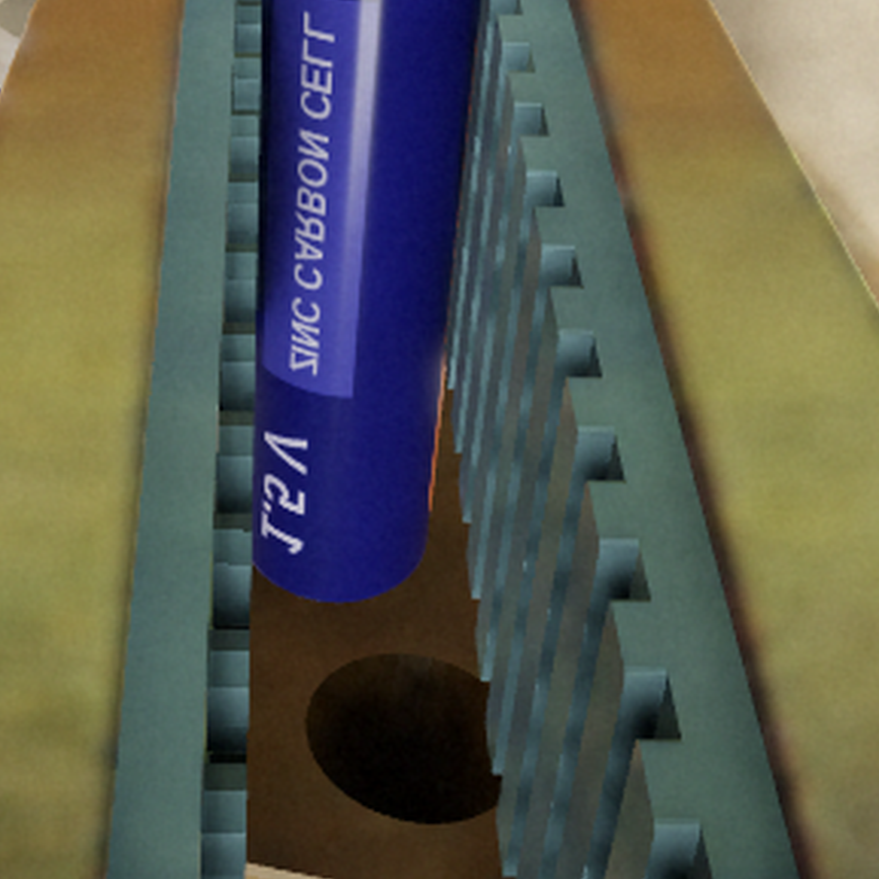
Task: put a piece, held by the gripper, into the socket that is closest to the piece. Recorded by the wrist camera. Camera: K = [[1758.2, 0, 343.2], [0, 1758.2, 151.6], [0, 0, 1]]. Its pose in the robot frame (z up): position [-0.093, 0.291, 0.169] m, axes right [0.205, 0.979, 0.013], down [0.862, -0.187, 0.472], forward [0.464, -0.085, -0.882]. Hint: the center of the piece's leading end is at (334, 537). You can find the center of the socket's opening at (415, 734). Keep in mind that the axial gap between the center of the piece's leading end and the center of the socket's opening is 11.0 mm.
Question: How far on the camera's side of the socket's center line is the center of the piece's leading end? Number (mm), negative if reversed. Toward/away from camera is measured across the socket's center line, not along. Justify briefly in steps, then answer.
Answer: Leading end at (334, 537), socket at (415, 734)
Gap along the axis ≈ 11.0 mm
Pushed straight in, it lands at (307, 683)
Its miss has a component of 25.4 px farther from the camera
Scale that way ≈ 12.85 px/mm
Offset = 25.4 / 12.85 = 2.0 mm
=> -2.0
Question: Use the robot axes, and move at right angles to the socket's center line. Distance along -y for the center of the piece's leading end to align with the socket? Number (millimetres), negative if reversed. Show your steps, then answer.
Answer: Move right ≈ 6.6 mm, along [0.34, 0.93, 0.17]
Move farther from the camera ≈ -2.0 mm, along [0.06, 0.16, -0.99]
y: 6.6 × 0.93 + -2.0 × 0.16 = 5.8 mm
=> -5.8
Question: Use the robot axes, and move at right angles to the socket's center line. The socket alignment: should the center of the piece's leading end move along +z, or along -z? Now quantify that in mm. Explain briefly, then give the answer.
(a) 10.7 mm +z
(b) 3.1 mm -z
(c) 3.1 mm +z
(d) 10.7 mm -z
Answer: Move right ≈ 6.6 mm, along [0.34, 0.93, 0.17]
Move farther from the camera ≈ -2.0 mm, along [0.06, 0.16, -0.99]
z: 6.6 × 0.17 + -2.0 × -0.99 = 3.1 mm
=> c
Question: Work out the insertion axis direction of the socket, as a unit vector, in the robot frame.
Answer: [0.94, -0.34, 0.00]
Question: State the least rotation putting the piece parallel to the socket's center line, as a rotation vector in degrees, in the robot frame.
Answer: [-2, -6, -6]
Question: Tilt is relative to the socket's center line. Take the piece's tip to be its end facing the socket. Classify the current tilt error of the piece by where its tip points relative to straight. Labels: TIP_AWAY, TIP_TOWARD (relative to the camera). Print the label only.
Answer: TIP_AWAY
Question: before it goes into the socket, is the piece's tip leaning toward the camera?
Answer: no
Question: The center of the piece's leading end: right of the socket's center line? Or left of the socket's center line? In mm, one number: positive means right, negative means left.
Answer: -6.6
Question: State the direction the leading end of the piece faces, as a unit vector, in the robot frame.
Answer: [0.96, -0.25, -0.11]
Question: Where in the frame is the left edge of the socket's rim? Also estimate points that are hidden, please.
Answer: (307, 709)
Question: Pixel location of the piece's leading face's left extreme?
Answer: (242, 522)
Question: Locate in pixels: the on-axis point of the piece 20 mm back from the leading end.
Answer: (352, 249)
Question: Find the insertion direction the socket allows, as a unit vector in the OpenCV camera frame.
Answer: [-0.14, 0.87, 0.47]
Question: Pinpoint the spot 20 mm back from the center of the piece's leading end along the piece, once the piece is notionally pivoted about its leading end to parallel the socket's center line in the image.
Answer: (390, 227)
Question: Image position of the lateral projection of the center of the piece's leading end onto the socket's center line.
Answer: (448, 586)
